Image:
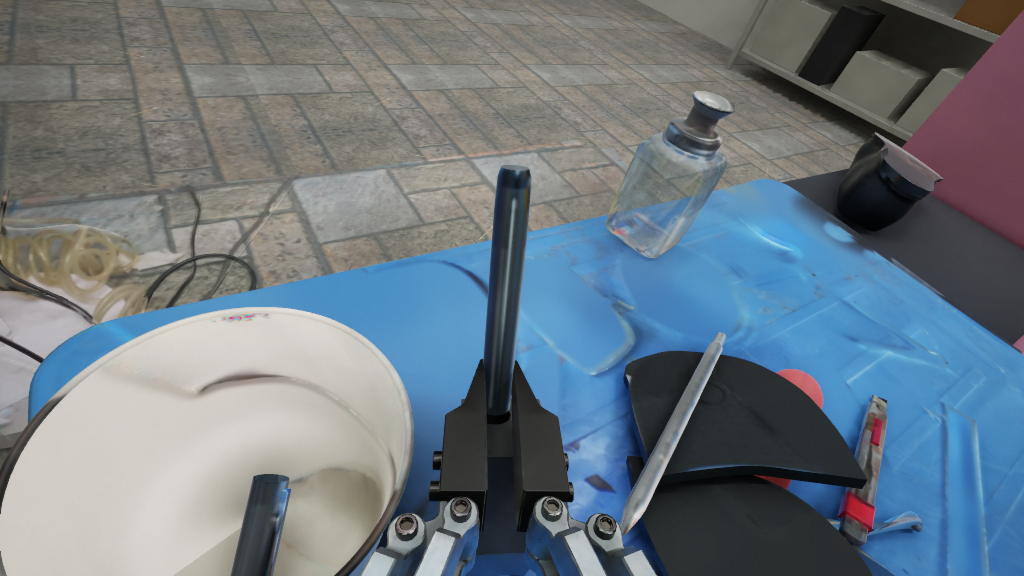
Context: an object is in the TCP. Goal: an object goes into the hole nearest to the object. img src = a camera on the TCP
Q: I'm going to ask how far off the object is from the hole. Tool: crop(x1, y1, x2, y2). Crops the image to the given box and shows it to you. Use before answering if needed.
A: crop(430, 270, 610, 450)
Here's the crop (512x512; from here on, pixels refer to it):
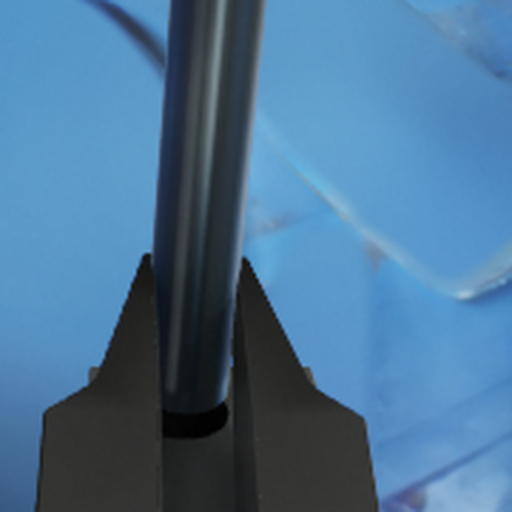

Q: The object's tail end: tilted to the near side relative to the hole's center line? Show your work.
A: If it were straight, the object would be seen about 57° from end-on
It's seen about 51° from end-on
Its tail end leans 57 - 51 = 6° to the near side, so its leading end points to the far side
Final answer: yes

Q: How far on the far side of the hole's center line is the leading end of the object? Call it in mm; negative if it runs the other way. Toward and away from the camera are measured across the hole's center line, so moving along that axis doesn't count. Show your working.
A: Leading end at (185, 385), hole at (181, 411)
Gap along the axis ≈ 2.7 mm
Pushed straight in, it lands at (184, 402)
Its miss has a component of 9.0 px to the far side
Scale that way ≈ 4.22 px/mm
Offset = 9.0 / 4.22 = 2.1 mm
Final answer: 2.1

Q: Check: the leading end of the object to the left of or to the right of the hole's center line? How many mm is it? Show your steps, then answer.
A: Leading end at (185, 385), hole at (181, 411)
Gap along the axis ≈ 2.7 mm
Pushed straight in, it lands at (184, 402)
Its miss has a component of 2.0 px right
Scale that way ≈ 7.4 px/mm
Offset = 2.0 / 7.4 = 0.3 mm
Final answer: 0.3 mm right
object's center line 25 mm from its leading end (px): (198, 228)
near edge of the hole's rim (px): (179, 439)
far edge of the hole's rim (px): (183, 384)
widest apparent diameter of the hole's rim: 96 px
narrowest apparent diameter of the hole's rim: 55 px
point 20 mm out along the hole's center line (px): (192, 278)
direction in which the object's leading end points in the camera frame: [-0.08, 0.90, 0.42]
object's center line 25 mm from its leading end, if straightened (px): (199, 217)
